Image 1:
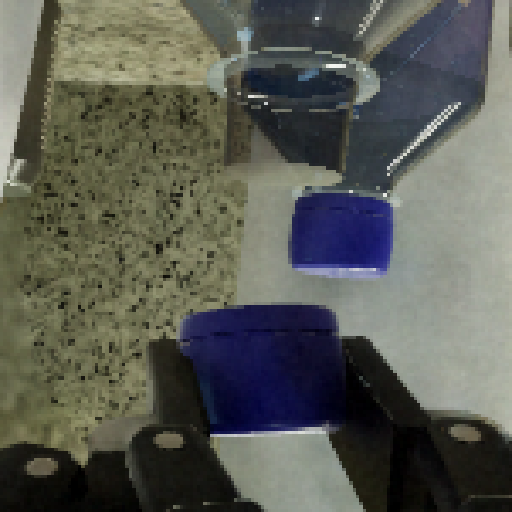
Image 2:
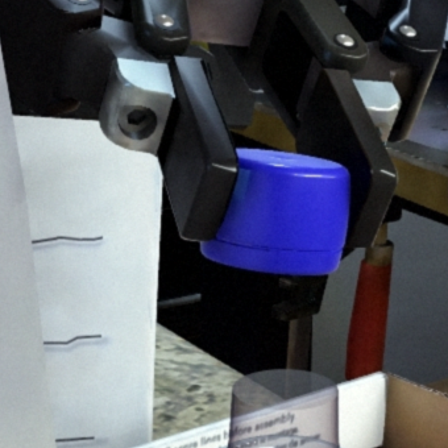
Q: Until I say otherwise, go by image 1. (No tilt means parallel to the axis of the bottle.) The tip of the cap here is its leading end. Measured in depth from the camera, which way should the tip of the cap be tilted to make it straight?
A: Toward the camera
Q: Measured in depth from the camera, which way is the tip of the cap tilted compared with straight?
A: Away from the camera
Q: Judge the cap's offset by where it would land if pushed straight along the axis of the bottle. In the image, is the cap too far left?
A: Yes
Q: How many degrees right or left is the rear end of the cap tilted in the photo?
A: 10° right.
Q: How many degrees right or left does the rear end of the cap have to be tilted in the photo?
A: 10° left.
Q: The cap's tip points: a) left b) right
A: a
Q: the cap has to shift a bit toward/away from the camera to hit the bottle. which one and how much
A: away, 3.7 mm
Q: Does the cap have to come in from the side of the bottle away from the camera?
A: No
